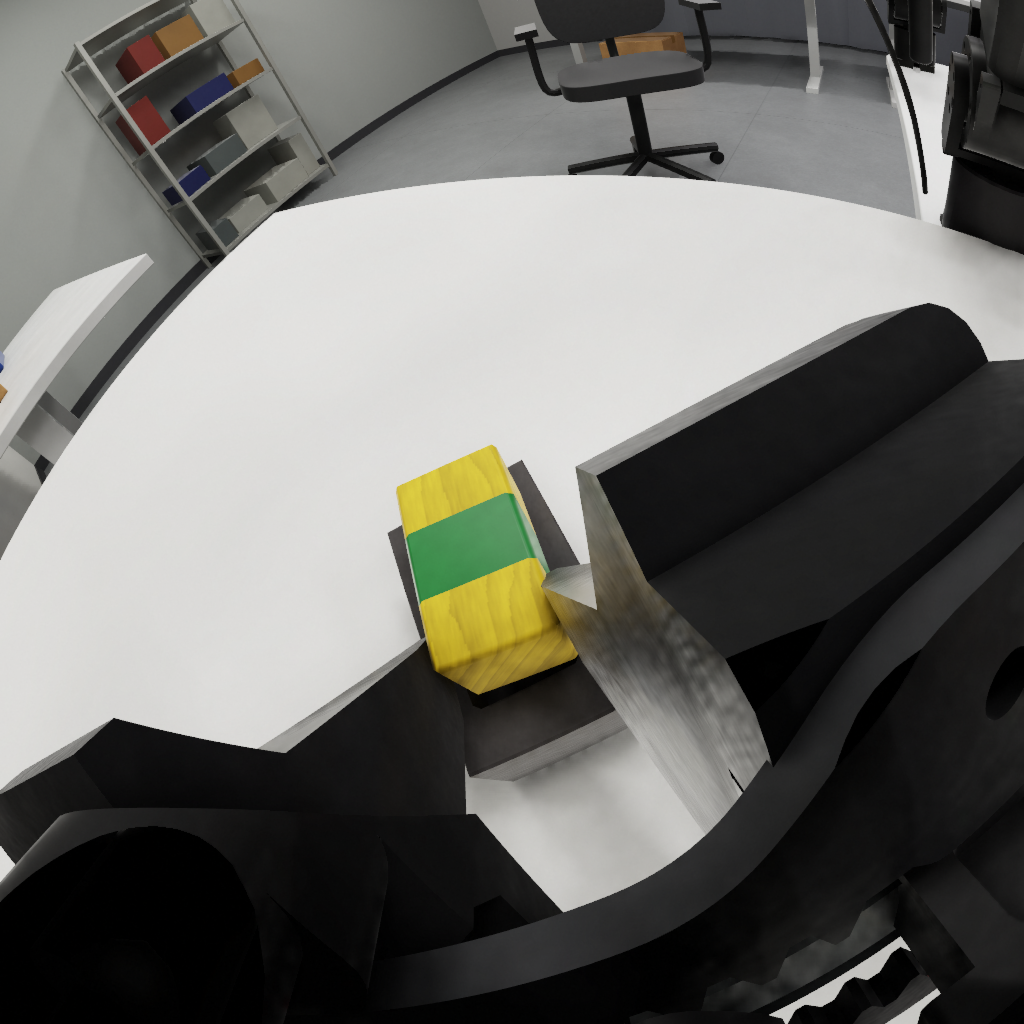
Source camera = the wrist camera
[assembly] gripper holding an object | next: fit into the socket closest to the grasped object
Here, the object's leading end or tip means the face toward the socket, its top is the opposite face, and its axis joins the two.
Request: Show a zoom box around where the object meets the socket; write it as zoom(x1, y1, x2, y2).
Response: zoom(270, 380, 660, 770)
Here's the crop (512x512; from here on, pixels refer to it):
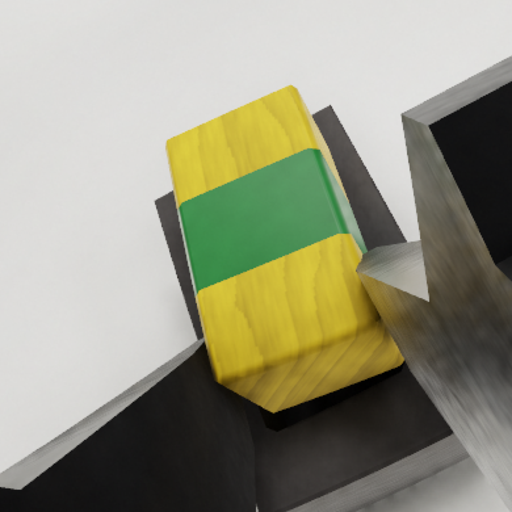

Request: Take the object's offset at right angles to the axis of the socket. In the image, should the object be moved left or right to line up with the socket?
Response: Left

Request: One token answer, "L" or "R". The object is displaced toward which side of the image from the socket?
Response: R

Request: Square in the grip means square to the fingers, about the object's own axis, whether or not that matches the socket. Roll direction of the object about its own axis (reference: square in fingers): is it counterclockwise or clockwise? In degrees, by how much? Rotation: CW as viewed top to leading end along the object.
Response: Clockwise, 6°

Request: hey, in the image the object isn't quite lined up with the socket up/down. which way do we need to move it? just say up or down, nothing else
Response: down

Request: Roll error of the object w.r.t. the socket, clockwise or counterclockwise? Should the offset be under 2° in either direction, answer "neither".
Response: Clockwise

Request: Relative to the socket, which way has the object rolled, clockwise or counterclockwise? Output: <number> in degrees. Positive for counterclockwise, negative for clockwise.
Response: -6

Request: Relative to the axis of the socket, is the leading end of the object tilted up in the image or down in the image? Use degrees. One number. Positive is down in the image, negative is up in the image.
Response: 0

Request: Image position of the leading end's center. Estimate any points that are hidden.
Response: [300, 272]

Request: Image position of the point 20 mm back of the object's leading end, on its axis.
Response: [259, 223]

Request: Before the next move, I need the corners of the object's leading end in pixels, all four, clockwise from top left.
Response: [211, 196], [328, 146], [410, 364], [268, 417]

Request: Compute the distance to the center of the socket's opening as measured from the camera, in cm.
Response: 12.2 cm

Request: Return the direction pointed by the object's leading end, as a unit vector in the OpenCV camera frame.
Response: [0.29, 0.50, 0.82]

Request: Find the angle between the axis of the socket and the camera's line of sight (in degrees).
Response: 29°

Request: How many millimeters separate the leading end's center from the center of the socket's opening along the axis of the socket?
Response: 1 mm

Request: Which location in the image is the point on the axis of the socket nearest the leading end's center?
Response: [286, 284]

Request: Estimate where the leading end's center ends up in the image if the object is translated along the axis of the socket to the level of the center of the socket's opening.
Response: [302, 275]

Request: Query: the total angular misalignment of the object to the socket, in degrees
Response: 1°
